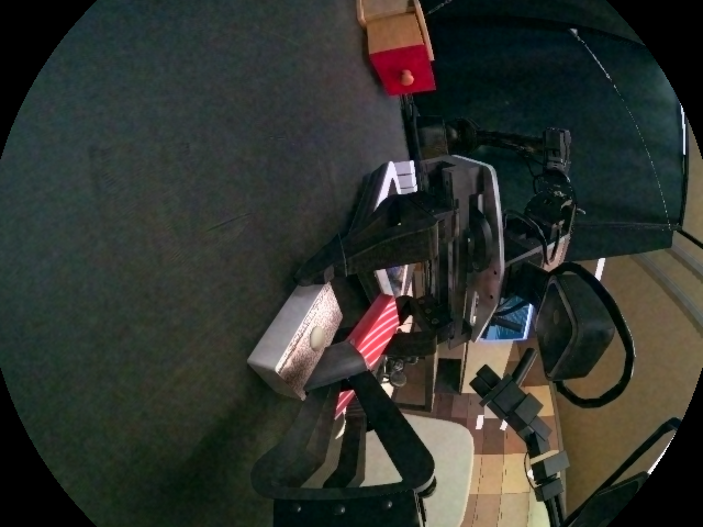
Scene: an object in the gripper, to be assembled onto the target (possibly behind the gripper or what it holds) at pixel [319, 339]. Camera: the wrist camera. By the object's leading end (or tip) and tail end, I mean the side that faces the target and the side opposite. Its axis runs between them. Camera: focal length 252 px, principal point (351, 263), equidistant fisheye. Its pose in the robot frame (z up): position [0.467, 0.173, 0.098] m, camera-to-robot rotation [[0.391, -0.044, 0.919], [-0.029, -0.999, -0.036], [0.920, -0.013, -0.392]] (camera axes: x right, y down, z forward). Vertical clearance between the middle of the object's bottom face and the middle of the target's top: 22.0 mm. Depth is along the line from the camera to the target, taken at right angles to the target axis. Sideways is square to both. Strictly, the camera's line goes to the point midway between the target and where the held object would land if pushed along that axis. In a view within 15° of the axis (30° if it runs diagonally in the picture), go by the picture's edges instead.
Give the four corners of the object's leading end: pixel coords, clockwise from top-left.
(380, 292), (387, 320), (321, 414), (303, 392)
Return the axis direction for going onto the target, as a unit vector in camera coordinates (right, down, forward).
[-0.92, 0.01, 0.39]
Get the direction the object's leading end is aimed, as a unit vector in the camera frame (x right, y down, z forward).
[-0.81, -0.10, 0.58]
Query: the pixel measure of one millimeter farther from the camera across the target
0.8
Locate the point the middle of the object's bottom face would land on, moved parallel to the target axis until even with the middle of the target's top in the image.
(319, 346)
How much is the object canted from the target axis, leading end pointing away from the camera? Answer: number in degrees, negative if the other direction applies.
9.4
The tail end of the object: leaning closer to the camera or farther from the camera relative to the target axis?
closer
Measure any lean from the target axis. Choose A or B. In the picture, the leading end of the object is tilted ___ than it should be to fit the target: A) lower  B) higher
B
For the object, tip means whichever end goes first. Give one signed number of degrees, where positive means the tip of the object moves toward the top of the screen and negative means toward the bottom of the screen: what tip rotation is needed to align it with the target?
-10.5
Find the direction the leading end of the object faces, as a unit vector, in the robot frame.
[0.22, 0.11, -0.97]
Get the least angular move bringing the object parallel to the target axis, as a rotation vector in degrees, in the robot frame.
[-6, 13, 0]
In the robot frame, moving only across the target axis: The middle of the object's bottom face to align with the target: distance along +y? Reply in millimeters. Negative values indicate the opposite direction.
4
